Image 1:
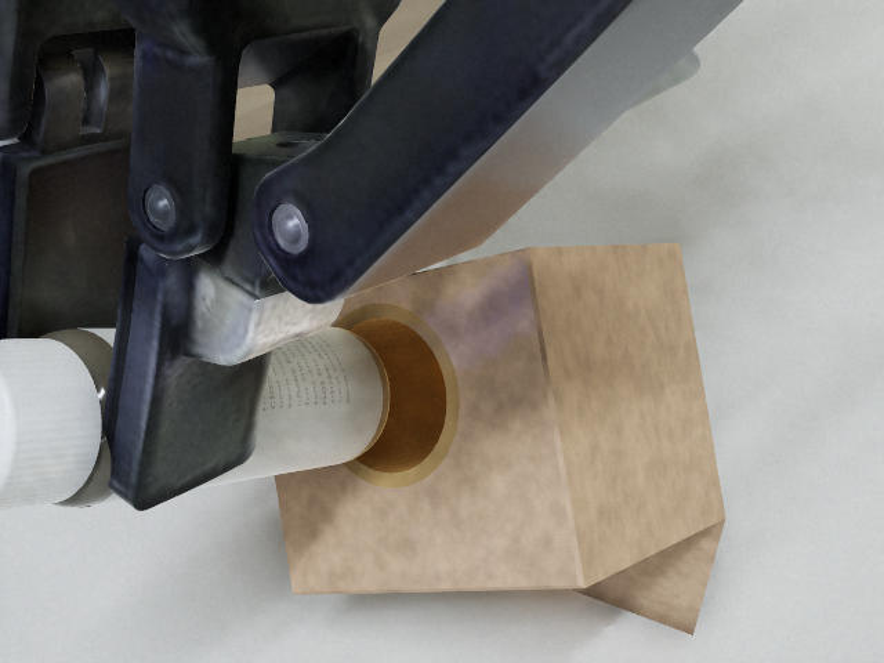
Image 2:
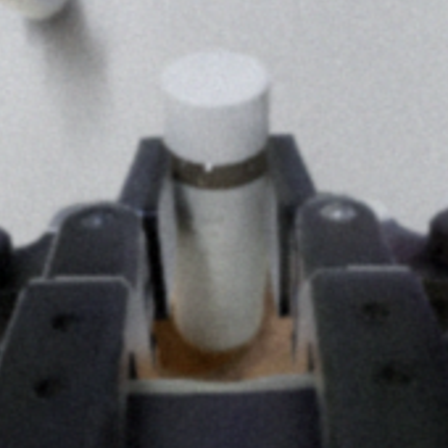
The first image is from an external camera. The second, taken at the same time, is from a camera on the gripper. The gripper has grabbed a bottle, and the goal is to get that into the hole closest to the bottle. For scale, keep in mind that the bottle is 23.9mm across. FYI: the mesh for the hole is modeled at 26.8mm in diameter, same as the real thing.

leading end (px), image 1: (338, 394)
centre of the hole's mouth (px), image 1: (383, 395)
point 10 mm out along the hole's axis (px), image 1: (345, 402)
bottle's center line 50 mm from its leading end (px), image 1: (125, 413)
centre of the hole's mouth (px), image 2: (191, 335)
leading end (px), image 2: (218, 321)
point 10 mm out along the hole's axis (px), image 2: (191, 311)
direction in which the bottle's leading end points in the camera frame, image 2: [0.03, 0.81, 0.59]
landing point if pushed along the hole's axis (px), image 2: (218, 325)
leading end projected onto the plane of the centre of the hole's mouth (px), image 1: (346, 393)

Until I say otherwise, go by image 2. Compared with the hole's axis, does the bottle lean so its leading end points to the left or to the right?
right

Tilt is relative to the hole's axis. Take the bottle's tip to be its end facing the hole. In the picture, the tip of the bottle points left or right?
right

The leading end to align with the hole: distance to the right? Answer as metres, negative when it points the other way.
-0.007

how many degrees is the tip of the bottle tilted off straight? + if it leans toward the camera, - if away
-5°

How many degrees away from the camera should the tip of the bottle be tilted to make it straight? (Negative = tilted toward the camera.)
-5°

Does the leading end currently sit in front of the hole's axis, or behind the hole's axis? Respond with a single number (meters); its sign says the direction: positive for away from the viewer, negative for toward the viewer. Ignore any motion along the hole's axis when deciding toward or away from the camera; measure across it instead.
0.004

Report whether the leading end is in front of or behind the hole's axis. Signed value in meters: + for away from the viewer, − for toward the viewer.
0.004

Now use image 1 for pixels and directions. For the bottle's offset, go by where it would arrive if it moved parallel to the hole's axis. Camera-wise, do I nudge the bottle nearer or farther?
nearer
